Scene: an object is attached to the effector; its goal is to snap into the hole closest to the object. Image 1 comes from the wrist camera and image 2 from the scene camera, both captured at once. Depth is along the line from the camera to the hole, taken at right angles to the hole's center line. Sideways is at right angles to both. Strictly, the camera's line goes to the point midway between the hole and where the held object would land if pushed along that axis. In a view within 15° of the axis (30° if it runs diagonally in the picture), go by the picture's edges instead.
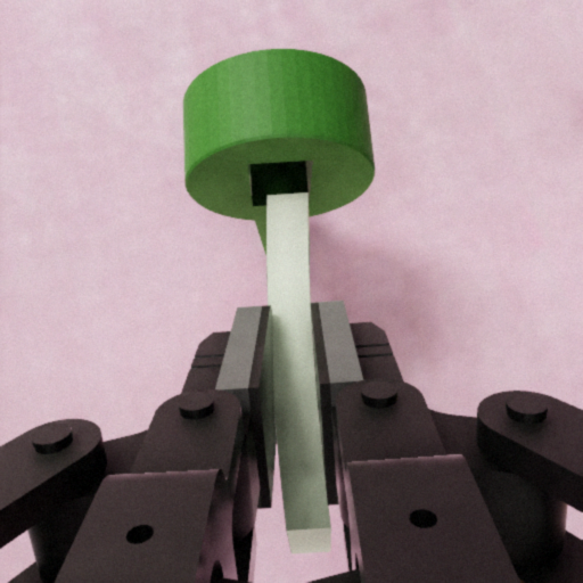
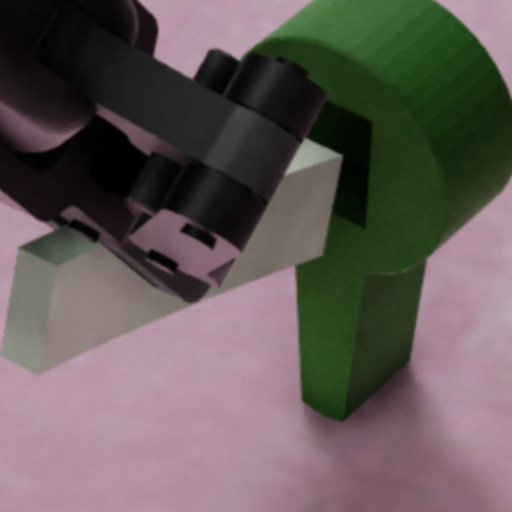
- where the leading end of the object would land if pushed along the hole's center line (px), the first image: (286, 187)
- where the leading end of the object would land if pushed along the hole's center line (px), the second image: (339, 169)
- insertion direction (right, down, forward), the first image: [-0.07, -0.96, 0.28]

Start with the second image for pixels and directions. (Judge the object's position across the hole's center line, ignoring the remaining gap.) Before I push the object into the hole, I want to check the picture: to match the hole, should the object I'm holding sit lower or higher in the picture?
higher

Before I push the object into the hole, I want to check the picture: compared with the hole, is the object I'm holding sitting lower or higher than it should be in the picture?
lower
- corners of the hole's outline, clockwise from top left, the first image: (247, 164), (313, 160), (309, 202), (252, 206)
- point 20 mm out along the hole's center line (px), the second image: (262, 217)
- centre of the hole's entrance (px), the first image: (280, 184)
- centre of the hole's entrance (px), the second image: (332, 158)
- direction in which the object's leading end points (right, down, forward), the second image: [0.59, -0.24, 0.77]

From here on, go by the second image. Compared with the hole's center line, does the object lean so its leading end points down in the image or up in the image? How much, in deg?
down, 10.8°

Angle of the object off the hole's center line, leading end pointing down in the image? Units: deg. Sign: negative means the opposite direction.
10.8
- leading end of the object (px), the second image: (309, 195)
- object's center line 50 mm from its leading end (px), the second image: (130, 269)
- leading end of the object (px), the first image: (289, 219)

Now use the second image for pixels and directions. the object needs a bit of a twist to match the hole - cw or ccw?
cw

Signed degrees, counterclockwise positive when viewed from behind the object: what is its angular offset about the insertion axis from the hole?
+2.2
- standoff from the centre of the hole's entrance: 8.8 mm
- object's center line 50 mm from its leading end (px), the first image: (301, 408)
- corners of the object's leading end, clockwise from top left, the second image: (296, 134), (343, 155), (322, 255), (276, 234)

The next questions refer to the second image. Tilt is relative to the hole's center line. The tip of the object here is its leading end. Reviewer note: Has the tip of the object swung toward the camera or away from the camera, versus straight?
The tip has swung 13.9° away from the camera.

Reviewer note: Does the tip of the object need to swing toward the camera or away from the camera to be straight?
The tip needs to swing 13.9° toward the camera.
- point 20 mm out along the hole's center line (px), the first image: (286, 260)
